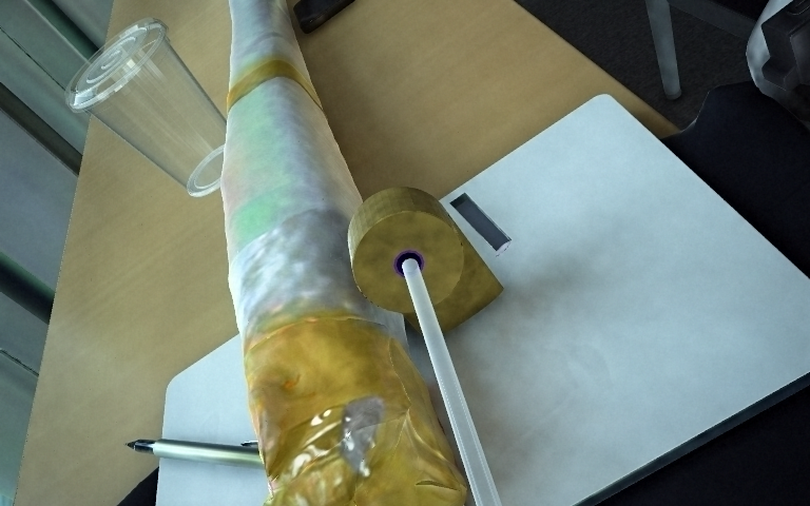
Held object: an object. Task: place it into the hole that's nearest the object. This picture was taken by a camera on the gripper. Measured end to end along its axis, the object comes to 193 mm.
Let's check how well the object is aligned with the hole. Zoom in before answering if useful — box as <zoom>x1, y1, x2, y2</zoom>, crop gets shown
<zoom>340, 200, 470, 330</zoom>
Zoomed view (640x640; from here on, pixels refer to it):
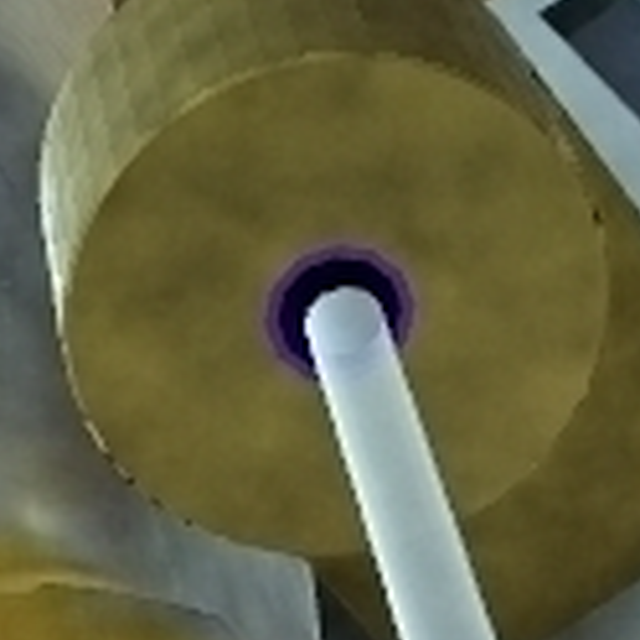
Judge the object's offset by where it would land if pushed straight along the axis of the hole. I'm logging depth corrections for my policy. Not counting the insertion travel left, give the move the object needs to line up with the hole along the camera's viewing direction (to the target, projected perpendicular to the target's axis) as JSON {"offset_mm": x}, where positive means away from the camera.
{"offset_mm": 3.6}
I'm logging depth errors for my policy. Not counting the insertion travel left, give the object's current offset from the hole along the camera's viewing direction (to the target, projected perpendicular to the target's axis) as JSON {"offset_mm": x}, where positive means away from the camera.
{"offset_mm": -3.6}
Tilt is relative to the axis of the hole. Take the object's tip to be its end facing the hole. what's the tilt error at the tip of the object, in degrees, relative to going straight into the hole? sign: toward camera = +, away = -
+7°
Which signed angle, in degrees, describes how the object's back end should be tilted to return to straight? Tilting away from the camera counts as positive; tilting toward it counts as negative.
-7°
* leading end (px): [344, 321]
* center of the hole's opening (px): [339, 314]
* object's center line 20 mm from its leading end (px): [394, 473]
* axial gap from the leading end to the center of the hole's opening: 8.4 mm
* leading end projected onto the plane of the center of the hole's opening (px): [329, 273]
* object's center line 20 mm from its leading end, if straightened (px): [384, 447]
